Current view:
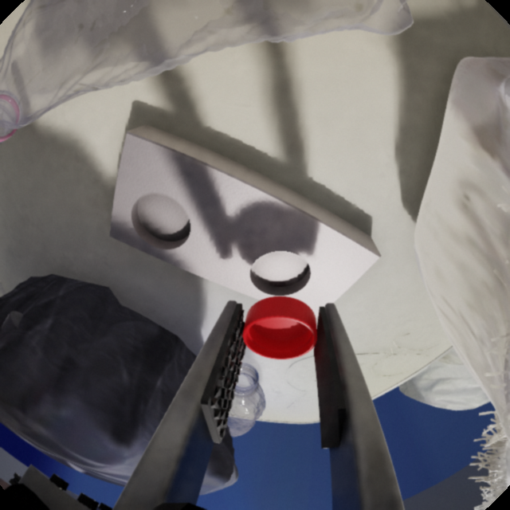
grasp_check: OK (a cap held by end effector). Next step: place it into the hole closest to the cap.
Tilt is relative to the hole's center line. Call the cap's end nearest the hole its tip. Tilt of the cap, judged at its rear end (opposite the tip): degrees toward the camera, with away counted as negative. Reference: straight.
5°
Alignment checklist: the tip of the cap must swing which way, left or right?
left
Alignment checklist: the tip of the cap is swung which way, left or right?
right
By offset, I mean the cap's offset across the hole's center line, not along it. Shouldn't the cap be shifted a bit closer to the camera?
Yes
